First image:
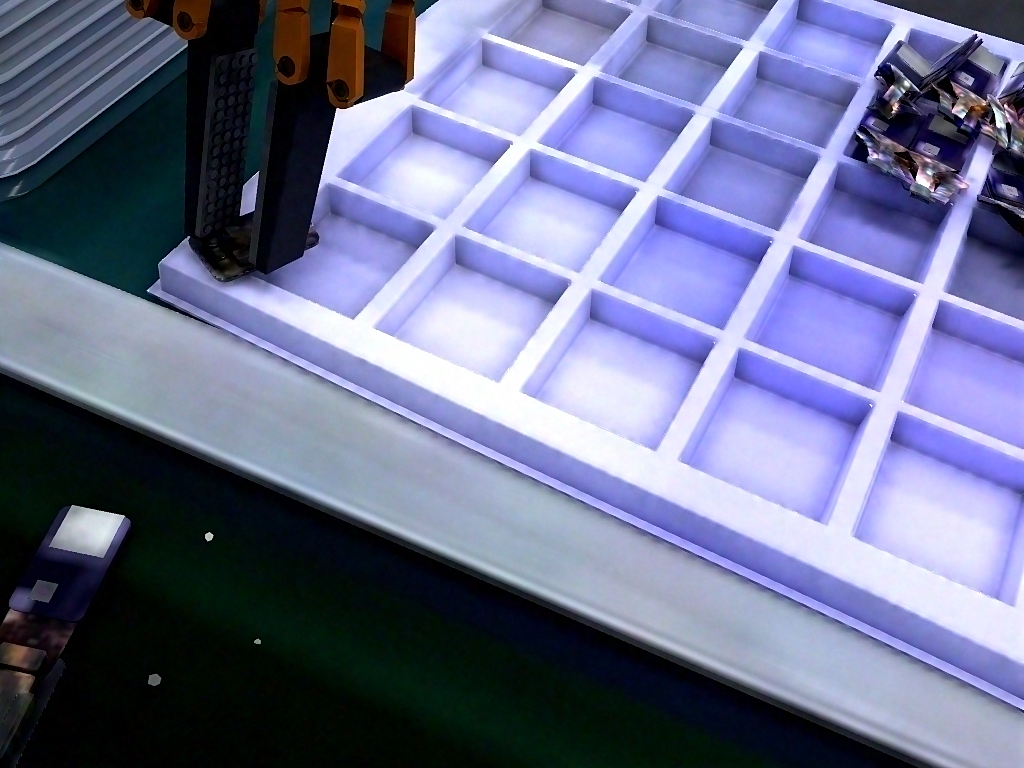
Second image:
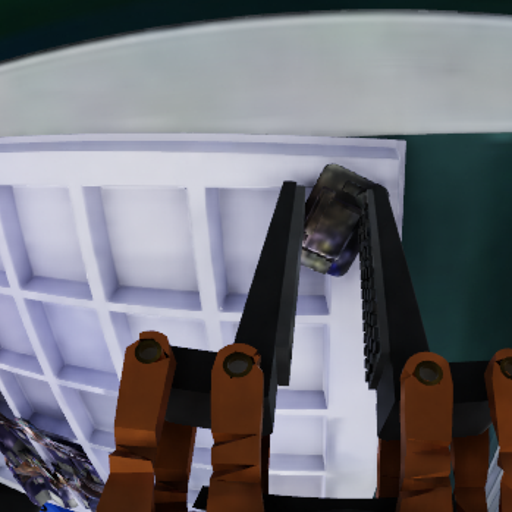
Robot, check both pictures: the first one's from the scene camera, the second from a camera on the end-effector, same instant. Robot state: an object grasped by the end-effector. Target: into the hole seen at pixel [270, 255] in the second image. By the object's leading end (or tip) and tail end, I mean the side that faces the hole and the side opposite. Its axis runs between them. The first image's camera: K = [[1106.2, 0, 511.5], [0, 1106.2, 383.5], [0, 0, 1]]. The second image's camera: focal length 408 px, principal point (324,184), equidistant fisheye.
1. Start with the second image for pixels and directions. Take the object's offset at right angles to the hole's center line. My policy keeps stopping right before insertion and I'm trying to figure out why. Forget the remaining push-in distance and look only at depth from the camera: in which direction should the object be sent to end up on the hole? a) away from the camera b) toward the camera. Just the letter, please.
a
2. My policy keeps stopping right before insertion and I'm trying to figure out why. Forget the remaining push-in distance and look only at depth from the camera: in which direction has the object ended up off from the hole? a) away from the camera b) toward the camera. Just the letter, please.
b
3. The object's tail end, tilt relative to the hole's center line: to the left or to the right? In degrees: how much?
0.9° left
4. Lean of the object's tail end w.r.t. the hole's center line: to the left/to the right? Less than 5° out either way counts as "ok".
ok
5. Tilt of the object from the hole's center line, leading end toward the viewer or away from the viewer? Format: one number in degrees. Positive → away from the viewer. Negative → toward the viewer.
1.0
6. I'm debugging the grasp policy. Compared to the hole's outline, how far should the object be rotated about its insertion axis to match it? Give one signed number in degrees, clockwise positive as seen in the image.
-25.8°
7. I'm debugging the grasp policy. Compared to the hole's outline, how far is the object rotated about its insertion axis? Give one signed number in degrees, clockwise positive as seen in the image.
25.8°
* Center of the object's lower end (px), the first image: (254,241)
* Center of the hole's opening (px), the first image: (339,246)
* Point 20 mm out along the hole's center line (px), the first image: (336,201)
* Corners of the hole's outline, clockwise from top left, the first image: (235,267), (327,182), (437,226), (353,319)
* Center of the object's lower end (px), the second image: (335,222)
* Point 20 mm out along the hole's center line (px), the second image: (263,282)
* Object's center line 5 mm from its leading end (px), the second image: (335,227)
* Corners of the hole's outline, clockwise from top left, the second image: (204,186), (333,187), (330,315), (217,312)
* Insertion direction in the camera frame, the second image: [-0.01, -0.30, 0.95]
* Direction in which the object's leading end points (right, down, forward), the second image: [0.00, -0.28, 0.96]
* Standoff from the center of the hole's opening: 2.1 mm
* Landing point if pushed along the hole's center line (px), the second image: (335,220)
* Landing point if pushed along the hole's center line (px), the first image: (255,246)
